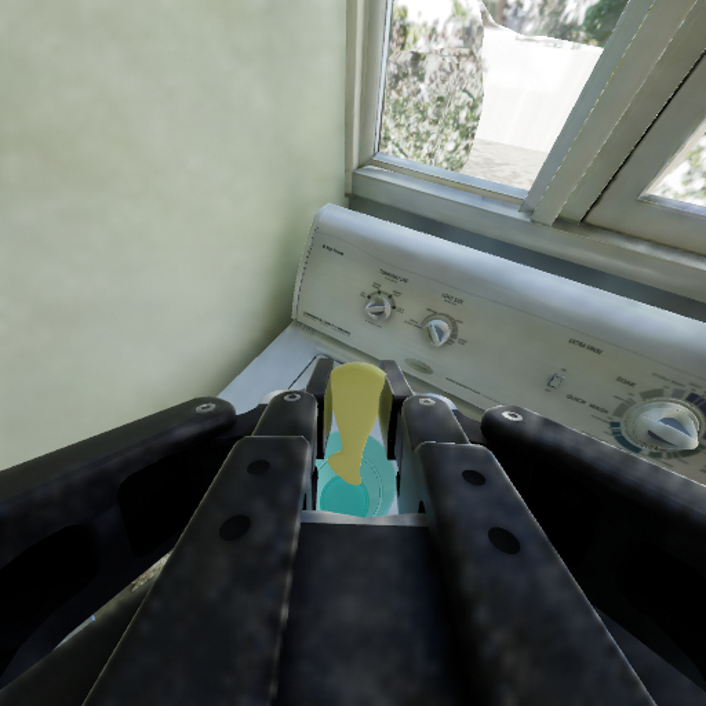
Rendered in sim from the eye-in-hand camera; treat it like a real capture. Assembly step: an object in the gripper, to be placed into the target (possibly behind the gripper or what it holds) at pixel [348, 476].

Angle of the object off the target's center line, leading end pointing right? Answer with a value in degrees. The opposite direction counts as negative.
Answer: 1

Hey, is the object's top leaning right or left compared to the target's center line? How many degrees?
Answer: left, 1 degree

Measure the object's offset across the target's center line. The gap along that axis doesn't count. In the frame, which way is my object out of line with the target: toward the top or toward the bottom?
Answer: bottom

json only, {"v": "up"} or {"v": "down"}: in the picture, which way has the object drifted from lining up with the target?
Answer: {"v": "down"}

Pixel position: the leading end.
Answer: (354, 484)

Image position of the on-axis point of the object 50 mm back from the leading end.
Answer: (356, 468)

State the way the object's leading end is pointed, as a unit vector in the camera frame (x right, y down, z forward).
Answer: [-0.03, 0.61, 0.79]

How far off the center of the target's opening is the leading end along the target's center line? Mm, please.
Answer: Hard to tell from nearly end-on: about 1 to 28 mm. A look from the side would help.

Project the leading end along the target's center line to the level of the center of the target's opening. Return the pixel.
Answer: (353, 485)
